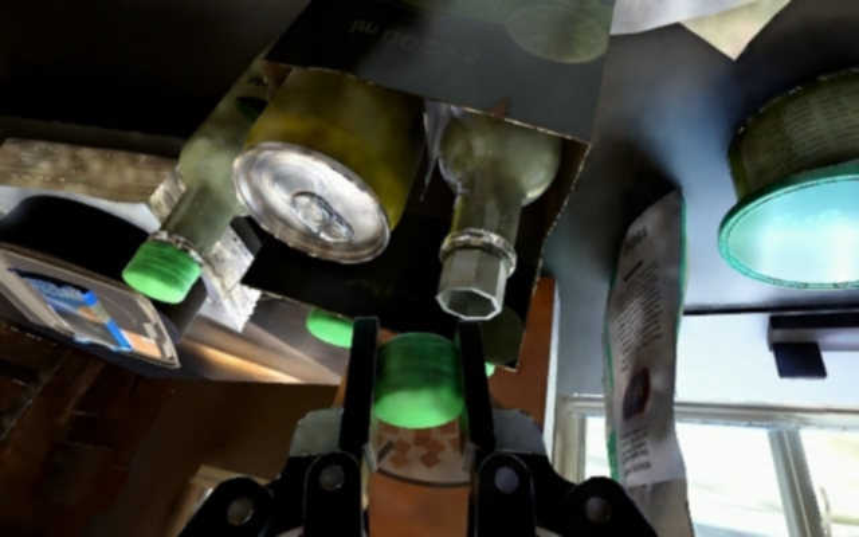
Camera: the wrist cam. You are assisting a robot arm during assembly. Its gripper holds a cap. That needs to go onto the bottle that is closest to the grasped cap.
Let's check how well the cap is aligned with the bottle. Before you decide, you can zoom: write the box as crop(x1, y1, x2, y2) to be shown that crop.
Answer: crop(310, 230, 550, 470)
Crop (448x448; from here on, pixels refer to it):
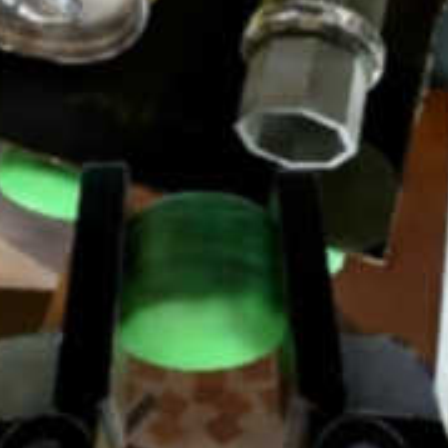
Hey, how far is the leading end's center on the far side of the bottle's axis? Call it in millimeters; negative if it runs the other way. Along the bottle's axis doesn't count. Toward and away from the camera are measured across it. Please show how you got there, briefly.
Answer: Leading end at (200, 233), bottle at (294, 139)
Gap along the axis ≈ 19.0 mm
Pushed straight on, it lands at (226, 129)
Its miss has a component of 5.8 px farther from the camera
Scale that way ≈ 2.82 px/mm
Offset = 5.8 / 2.82 = 2.1 mm
So: 2.1
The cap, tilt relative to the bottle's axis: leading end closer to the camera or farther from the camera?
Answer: Farther
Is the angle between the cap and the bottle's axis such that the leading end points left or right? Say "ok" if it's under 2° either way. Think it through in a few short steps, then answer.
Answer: Leading end at (200, 233)
10 mm back along its center line: (200, 291)
If it were straight, that would be at (184, 294)
The difference has a component of 15.3 px right
At about 6.66 px/mm, that's 15.3 / 6.66 = 2.3 mm
Its tail end leans asin(2.3 / 10) = 13° that way, so its leading end points left
So: Left
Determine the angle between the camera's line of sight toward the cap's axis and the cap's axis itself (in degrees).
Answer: 58
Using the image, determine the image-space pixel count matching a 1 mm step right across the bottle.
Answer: 6.0
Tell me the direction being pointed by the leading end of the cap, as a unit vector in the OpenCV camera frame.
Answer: [-0.02, -0.73, 0.68]
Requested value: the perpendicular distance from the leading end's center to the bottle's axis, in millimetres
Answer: 11.7
